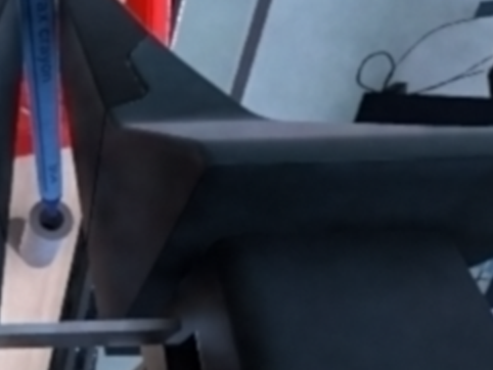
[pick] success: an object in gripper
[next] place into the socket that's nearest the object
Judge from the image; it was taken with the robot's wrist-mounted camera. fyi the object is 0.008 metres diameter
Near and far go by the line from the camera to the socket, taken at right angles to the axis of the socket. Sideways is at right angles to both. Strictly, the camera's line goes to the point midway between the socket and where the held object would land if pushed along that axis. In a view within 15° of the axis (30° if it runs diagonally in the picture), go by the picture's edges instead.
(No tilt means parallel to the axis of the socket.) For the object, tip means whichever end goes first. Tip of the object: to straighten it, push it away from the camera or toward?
Away
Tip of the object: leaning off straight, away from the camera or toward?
Toward
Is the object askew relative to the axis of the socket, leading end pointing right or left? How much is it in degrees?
right, 15.3°
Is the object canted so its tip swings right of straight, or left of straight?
Right
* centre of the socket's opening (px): (51, 218)
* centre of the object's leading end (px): (52, 214)
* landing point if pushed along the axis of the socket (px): (51, 217)
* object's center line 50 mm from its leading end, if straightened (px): (84, 138)
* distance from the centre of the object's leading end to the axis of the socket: 0.4 mm
